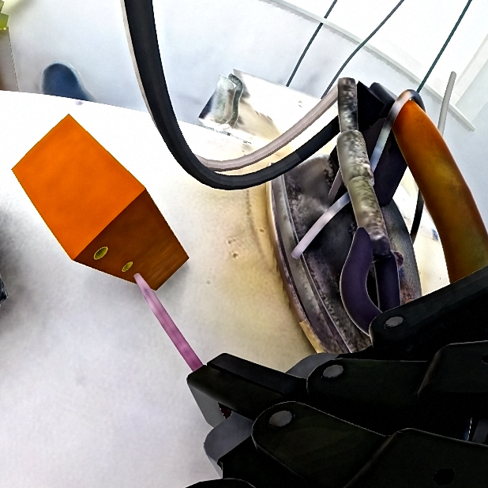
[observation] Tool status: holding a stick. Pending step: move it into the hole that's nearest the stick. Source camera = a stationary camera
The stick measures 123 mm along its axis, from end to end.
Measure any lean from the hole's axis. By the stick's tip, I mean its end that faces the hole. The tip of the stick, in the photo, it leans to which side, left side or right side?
right
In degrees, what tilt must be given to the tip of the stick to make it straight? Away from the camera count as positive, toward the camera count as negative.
-11°
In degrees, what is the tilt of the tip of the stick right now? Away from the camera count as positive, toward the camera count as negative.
+11°
